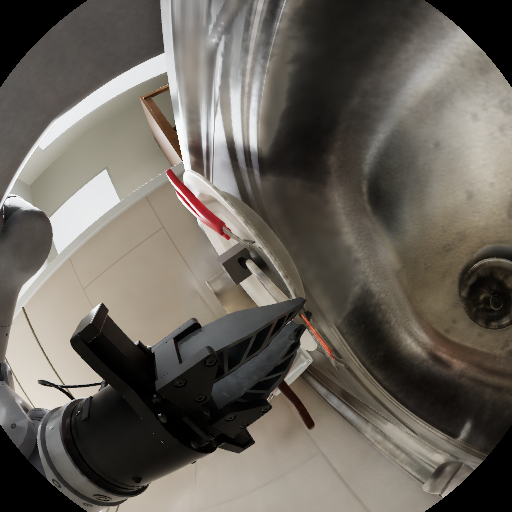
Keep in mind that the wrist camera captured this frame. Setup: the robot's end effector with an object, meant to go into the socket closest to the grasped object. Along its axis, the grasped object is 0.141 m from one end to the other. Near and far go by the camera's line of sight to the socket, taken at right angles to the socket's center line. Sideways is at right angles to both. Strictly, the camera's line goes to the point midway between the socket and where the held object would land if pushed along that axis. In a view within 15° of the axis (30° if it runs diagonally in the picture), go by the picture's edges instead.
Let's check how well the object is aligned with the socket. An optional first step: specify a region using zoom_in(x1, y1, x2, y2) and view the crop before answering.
zoom_in(210, 210, 310, 310)
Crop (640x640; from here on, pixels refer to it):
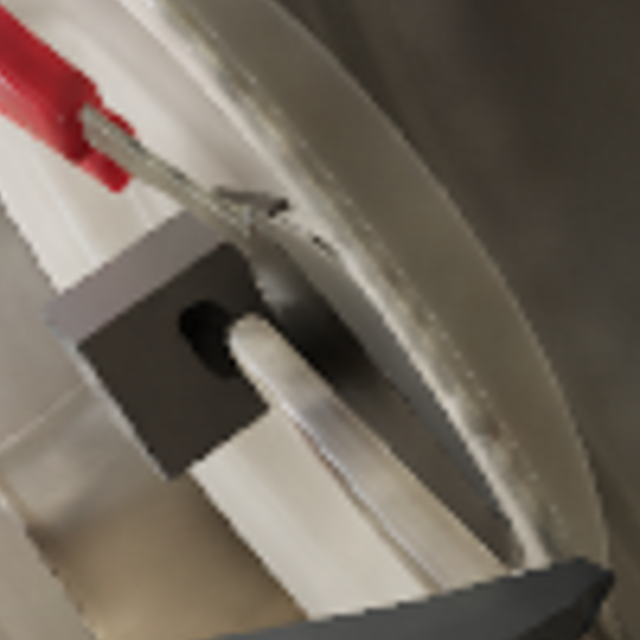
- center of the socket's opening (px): [217, 340]
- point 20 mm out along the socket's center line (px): [254, 362]
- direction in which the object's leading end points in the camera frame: [-0.29, -0.28, 0.91]
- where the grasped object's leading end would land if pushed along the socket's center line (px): [223, 329]
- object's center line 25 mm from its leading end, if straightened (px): [316, 383]
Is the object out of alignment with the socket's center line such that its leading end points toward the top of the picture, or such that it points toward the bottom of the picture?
up
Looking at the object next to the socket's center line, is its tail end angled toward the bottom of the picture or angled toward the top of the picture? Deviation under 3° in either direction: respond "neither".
down
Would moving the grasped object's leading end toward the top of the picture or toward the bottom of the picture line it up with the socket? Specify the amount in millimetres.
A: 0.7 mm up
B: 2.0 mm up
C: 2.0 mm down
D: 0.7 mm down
C
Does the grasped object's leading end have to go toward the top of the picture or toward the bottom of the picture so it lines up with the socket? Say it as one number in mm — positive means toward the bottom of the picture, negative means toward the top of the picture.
+2.0
